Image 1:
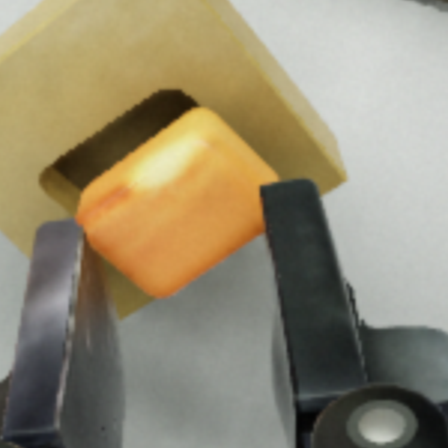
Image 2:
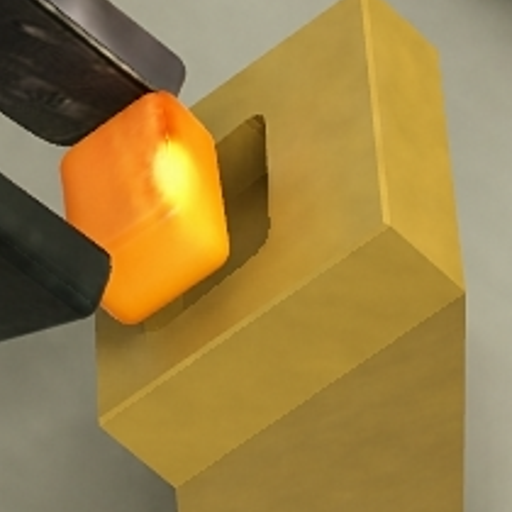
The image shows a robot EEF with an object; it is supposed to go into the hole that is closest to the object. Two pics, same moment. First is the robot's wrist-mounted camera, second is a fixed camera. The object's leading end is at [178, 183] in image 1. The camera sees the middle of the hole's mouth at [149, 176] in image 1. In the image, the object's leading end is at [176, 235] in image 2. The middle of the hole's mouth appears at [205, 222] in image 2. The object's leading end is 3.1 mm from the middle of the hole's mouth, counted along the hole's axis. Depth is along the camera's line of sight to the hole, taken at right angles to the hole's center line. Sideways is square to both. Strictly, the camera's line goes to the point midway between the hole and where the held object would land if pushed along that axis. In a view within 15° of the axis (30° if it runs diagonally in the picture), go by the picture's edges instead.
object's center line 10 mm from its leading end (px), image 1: [182, 213]
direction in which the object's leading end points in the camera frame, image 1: [0.01, -0.43, 0.90]
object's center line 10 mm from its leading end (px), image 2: [125, 190]
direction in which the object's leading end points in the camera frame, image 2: [0.58, 0.50, 0.64]
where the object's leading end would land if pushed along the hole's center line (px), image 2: [194, 250]
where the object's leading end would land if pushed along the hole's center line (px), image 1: [178, 171]

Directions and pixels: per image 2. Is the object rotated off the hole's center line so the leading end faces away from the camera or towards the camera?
away

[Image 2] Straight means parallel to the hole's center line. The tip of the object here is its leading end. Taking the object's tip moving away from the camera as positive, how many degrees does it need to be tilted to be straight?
-9.4°

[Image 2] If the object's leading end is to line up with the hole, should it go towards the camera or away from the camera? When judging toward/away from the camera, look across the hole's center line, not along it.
away

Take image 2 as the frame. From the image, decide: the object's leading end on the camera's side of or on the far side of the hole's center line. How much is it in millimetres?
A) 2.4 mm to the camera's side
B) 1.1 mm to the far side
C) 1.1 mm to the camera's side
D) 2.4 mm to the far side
A
